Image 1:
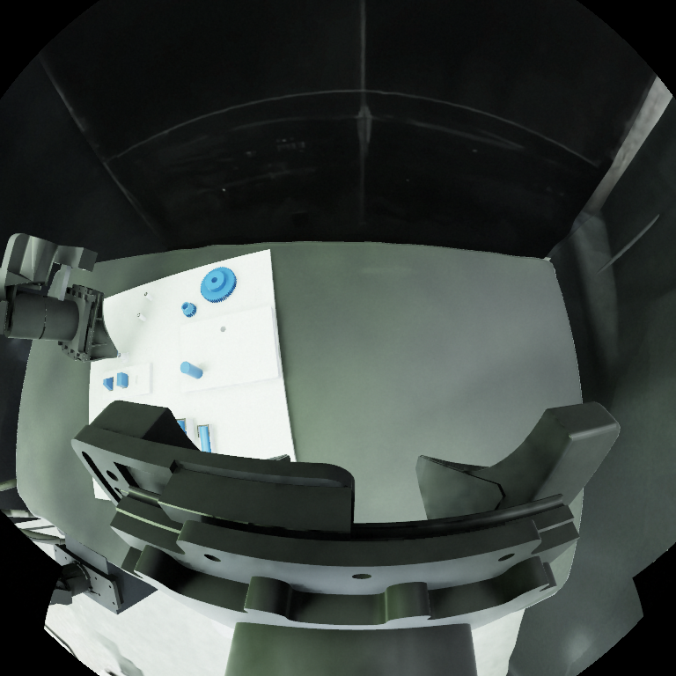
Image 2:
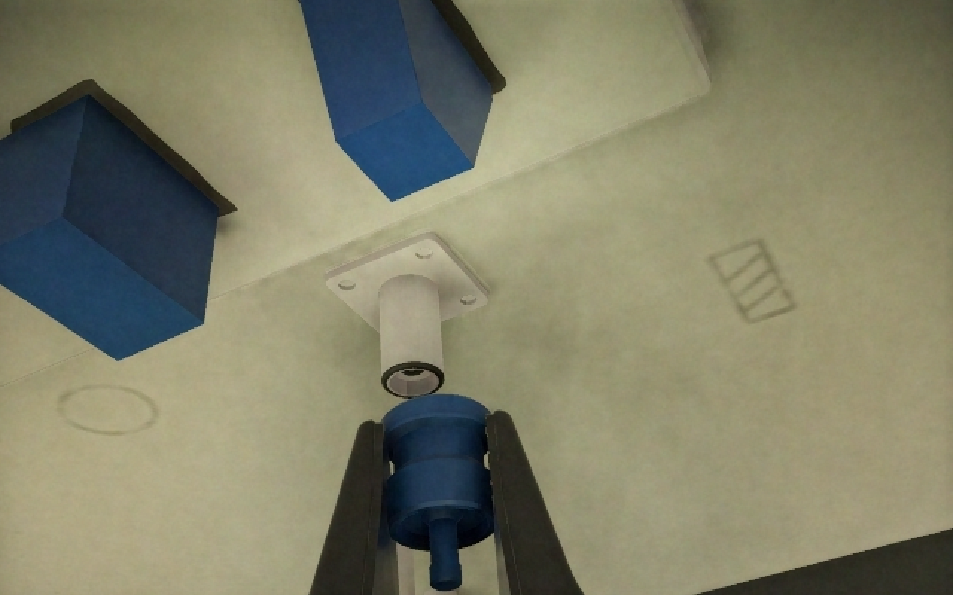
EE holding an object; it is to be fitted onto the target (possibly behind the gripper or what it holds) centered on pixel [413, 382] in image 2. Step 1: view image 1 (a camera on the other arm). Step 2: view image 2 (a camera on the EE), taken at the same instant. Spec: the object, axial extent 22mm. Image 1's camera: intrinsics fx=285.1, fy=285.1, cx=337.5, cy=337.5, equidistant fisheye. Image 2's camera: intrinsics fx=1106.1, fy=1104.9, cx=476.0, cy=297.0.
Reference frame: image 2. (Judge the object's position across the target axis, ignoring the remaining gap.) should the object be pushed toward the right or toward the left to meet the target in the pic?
toward the left

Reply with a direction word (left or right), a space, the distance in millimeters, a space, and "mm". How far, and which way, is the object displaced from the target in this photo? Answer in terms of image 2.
right 2.8 mm

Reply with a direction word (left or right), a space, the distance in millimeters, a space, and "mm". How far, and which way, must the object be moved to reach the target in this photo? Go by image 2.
left 2.8 mm
